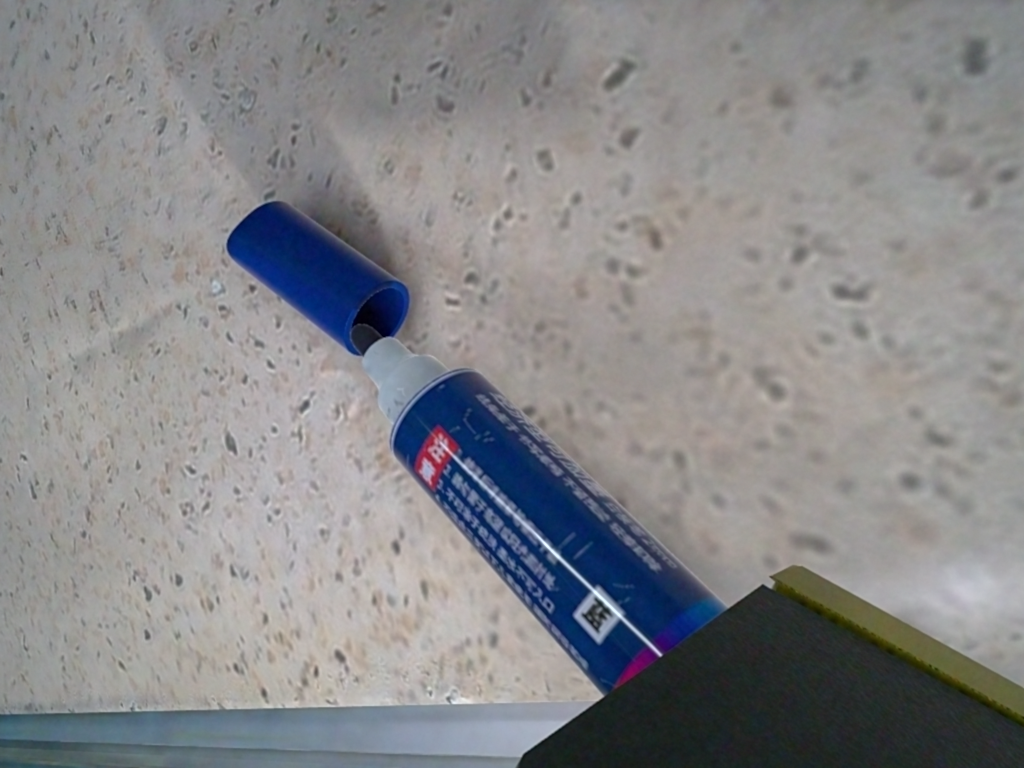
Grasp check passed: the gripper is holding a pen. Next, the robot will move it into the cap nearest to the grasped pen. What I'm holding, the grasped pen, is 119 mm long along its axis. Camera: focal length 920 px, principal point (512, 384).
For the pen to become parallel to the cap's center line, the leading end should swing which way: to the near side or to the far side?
Near side

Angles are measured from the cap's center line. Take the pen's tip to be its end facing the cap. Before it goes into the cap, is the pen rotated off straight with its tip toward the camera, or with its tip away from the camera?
It's rotated with its tip away from the camera.

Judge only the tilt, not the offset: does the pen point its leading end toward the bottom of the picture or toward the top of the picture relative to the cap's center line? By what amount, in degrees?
7° up

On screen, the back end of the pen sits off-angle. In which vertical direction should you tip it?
Up

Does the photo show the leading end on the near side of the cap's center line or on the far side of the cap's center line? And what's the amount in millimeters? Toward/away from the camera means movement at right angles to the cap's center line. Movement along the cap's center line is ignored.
9.4 mm to the near side

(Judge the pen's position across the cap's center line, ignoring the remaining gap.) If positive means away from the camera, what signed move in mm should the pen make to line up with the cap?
+9.4 mm

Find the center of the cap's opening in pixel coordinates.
(378, 319)

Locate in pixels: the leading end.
(354, 328)

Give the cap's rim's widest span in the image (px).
70

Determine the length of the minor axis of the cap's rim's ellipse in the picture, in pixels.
40

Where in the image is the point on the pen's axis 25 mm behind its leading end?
(443, 420)

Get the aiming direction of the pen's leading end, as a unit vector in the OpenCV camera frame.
[-0.63, -0.60, 0.50]

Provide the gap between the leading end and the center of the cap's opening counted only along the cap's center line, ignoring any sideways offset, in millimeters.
3.8

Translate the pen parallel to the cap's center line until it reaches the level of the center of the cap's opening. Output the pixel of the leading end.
(340, 317)

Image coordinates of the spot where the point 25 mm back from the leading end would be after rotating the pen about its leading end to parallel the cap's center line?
(461, 409)

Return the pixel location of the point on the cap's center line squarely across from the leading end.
(392, 330)

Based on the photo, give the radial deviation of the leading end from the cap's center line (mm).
10.1

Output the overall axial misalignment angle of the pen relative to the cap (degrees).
8
